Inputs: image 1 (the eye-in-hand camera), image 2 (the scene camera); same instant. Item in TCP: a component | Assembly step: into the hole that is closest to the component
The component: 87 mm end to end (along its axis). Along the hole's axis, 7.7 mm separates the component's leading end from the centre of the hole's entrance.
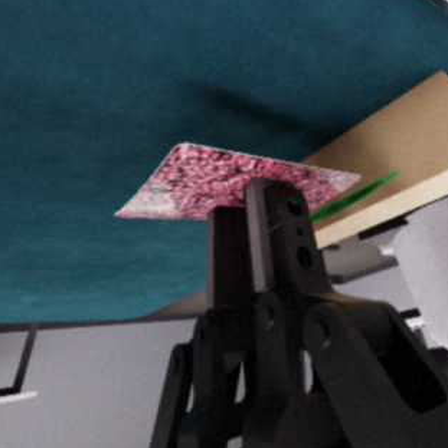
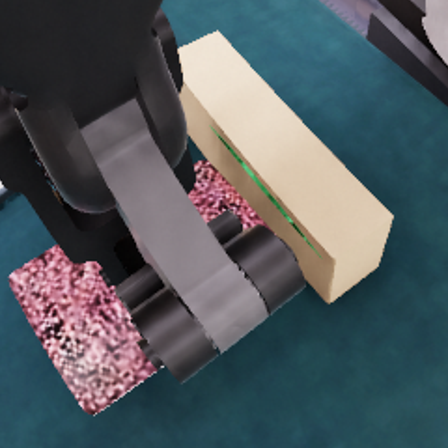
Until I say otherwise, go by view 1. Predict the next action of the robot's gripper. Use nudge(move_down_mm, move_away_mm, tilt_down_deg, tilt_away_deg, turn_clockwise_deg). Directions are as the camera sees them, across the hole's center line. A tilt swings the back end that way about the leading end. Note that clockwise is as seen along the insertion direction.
nudge(-0.4, -5.0, -6, 0, 0)
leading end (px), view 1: [320, 203]
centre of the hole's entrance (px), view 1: [337, 206]
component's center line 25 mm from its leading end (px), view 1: [282, 199]
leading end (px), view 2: [250, 207]
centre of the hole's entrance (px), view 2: [259, 184]
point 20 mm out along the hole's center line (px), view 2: [214, 213]
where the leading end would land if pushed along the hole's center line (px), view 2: [267, 196]
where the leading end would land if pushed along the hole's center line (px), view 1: [330, 205]
